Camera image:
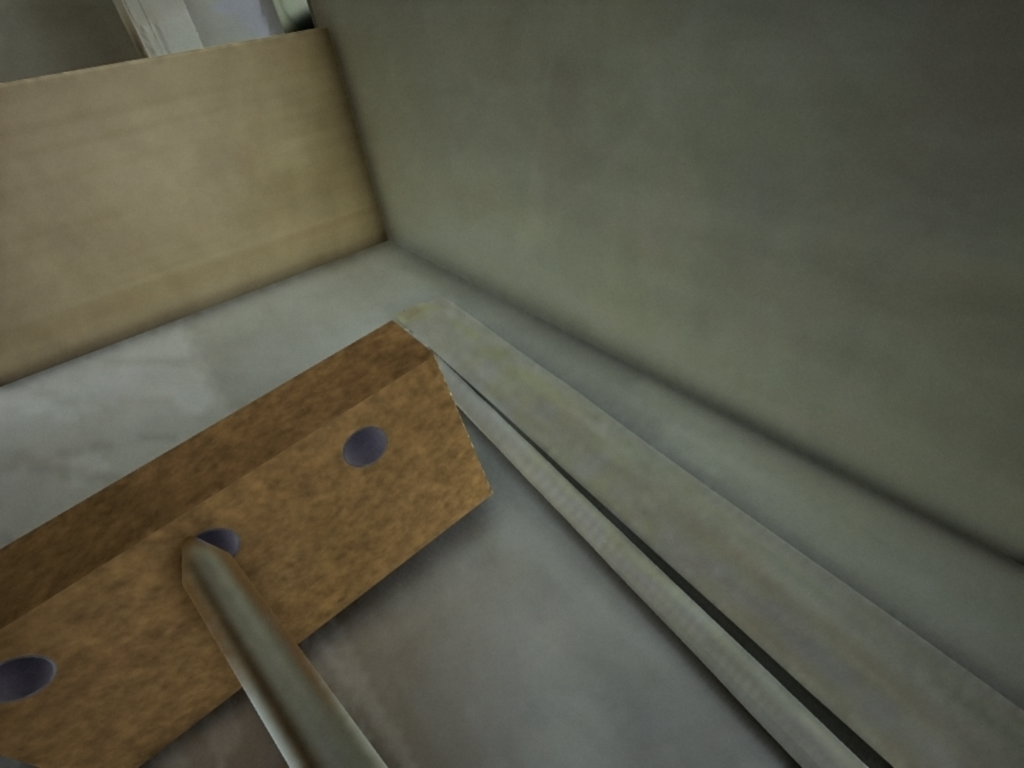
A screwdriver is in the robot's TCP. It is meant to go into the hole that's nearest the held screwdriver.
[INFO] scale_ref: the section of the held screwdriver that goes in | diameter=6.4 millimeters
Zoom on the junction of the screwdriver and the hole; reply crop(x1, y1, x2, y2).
crop(50, 400, 400, 750)
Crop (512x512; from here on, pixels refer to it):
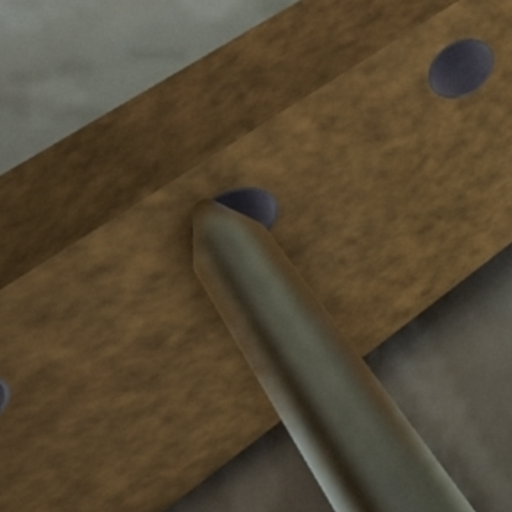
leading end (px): (203, 207)
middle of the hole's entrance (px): (235, 219)
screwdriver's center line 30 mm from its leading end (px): (338, 407)
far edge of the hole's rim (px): (242, 244)
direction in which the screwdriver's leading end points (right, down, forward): [-0.72, -0.31, 0.62]
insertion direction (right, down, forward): [-0.59, -0.42, 0.69]
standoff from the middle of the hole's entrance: 1.2 mm
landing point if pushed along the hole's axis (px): (201, 199)
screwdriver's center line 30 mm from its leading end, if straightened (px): (273, 469)

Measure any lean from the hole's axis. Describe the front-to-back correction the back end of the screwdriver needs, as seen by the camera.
Leaning away from the camera

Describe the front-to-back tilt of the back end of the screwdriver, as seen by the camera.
Leaning toward the camera

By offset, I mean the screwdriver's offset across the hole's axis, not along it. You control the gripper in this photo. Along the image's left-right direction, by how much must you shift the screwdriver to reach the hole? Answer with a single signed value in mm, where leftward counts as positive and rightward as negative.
-2.4 mm

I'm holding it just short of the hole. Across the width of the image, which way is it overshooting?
To the left.

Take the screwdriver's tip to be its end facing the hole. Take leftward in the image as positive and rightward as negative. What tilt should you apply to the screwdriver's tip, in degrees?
-10°

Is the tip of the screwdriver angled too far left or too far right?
Too far left

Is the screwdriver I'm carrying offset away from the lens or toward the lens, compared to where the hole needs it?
It's offset toward the lens.

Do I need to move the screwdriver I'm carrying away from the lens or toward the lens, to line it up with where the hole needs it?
I need to move it away from the lens.
